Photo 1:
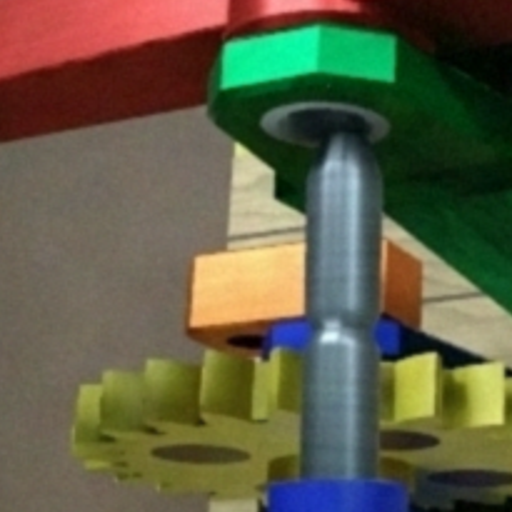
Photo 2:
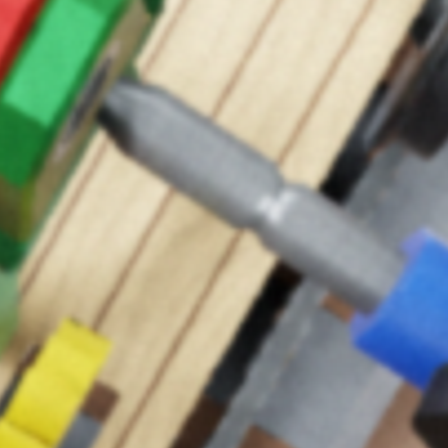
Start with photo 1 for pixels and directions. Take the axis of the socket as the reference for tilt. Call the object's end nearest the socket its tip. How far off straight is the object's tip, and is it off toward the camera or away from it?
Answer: 5.8°, toward the camera
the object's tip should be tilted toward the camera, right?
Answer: no
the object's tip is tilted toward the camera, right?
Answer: yes
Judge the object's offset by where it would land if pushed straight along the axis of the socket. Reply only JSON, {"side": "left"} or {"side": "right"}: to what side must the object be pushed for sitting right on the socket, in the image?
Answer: {"side": "left"}
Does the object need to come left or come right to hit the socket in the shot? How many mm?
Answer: Left, 1.9 mm
